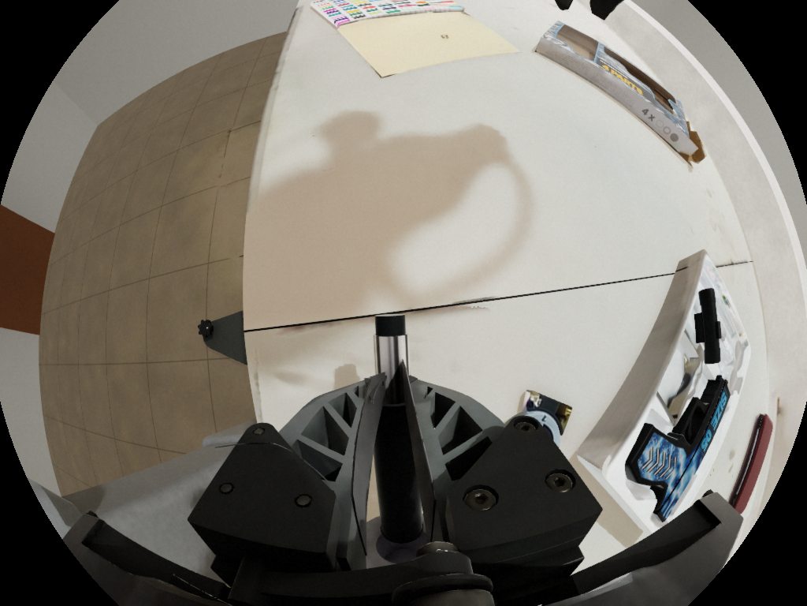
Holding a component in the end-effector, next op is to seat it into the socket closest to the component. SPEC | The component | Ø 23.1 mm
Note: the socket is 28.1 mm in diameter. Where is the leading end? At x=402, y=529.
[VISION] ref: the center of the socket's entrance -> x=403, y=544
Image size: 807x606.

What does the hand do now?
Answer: Shift the component 10.9 mm closer to the camera. Then slide it straight in.
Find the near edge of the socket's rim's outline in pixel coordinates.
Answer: x=404, y=564
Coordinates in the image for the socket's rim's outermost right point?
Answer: x=430, y=542
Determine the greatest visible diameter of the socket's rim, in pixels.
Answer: 55
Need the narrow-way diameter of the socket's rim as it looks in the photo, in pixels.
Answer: 38
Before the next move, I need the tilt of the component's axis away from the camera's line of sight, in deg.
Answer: 43.6
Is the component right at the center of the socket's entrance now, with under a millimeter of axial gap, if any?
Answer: yes
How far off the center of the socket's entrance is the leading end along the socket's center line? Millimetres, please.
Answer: 0.8 mm
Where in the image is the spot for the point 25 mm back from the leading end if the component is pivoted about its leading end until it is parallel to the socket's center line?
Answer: x=400, y=498
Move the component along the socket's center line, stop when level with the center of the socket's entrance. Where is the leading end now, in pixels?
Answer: x=402, y=530
